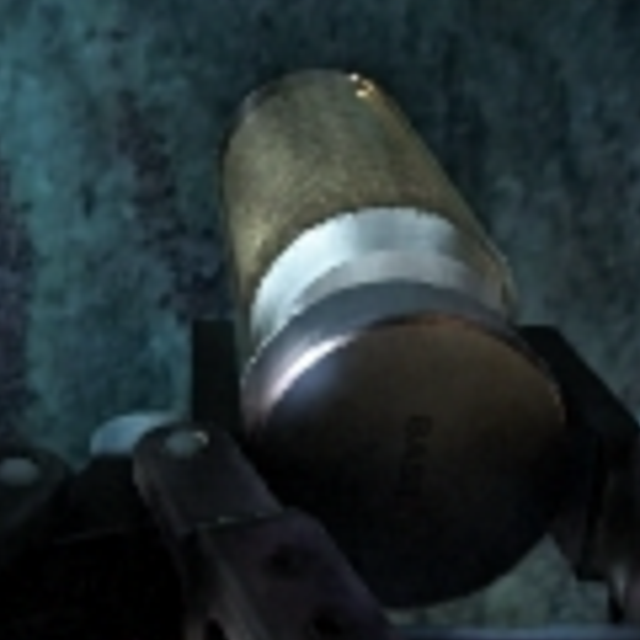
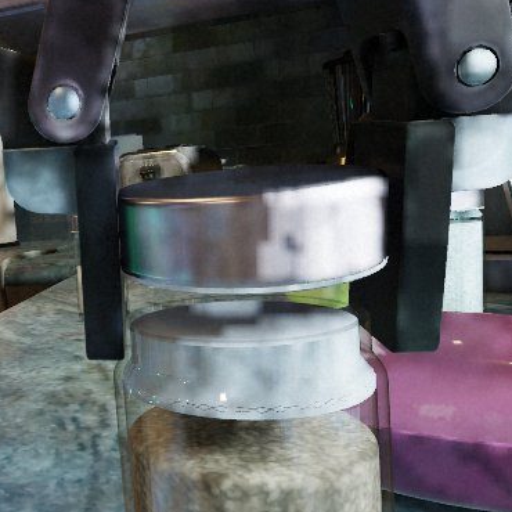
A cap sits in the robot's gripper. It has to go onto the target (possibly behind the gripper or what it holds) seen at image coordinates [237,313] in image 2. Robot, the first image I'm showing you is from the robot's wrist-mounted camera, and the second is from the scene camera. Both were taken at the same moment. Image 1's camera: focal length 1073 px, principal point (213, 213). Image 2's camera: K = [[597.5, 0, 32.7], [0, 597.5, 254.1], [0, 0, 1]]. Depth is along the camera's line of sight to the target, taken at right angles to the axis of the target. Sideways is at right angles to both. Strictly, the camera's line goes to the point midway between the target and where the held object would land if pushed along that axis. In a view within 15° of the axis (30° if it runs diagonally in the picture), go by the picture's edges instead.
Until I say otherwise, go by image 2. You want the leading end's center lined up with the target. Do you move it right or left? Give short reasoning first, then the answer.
Leading end at (243, 260), target at (237, 313)
Gap along the axis ≈ 8.5 mm
Pushed straight on, it lands at (245, 307)
Its miss has a component of 8.7 px right
Scale that way ≈ 6.03 px/mm
Offset = 8.7 / 6.03 = 1.4 mm
Answer: Left

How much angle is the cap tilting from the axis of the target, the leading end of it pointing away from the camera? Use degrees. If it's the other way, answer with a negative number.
7

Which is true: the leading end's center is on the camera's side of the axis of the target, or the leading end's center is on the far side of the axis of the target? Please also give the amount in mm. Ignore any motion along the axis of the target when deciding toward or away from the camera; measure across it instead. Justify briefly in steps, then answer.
Image 2: leading end at (243, 260), target at (237, 313)
Image 1: leading end at (385, 423), target at (392, 362)
Let g be the gap along the axis, d the offset away from image 2's camera, and s the offset to the right in image 2
s ≈ 1.4 mm
In image 2 it looks 9.4 mm out along the axis: 0.98 g + 0.2 d = 9.4
In image 1 it looks 7.8 mm out along the axis: 0.56 g + 0.7 d - 0.45 s = 7.8
Solving: g = 8.5 mm, d = 5.2 mm
Answer: 5.2 mm to the far side
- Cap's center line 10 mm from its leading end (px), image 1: (402, 459)
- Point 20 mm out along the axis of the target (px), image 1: (423, 442)
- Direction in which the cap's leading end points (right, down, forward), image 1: [-0.07, -0.30, 0.95]
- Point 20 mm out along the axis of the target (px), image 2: (230, 197)
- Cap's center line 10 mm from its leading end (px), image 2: (240, 204)
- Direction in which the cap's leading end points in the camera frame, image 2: [0.11, 0.97, 0.19]
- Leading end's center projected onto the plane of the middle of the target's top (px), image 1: (374, 390)

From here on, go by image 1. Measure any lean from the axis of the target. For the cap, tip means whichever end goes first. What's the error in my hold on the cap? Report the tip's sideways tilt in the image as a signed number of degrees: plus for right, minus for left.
-3°
